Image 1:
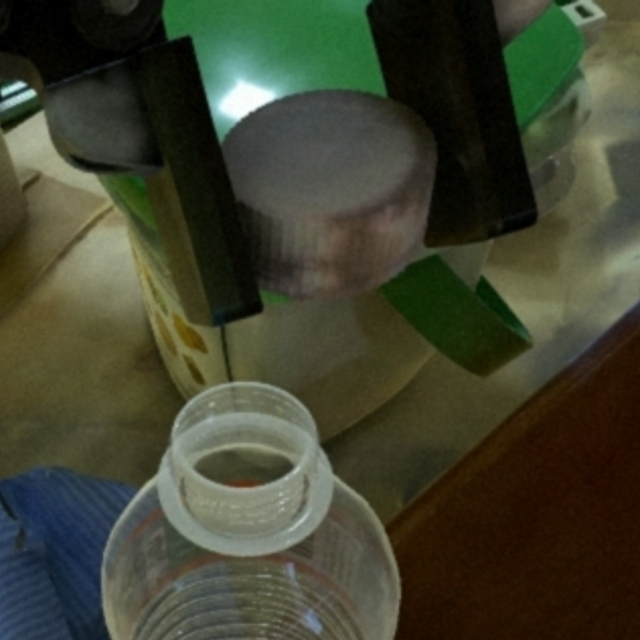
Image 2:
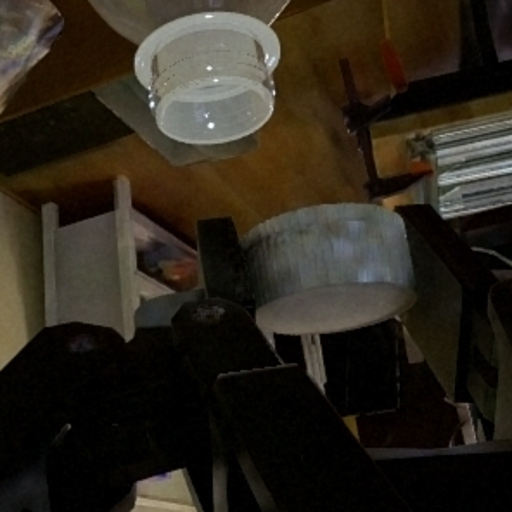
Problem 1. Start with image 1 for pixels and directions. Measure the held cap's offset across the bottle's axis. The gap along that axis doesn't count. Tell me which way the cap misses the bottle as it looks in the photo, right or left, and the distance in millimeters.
Right, 10.4 millimeters
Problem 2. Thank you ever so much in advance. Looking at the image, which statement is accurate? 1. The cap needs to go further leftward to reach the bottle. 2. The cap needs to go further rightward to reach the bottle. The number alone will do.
1
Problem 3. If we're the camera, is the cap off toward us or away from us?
away from us
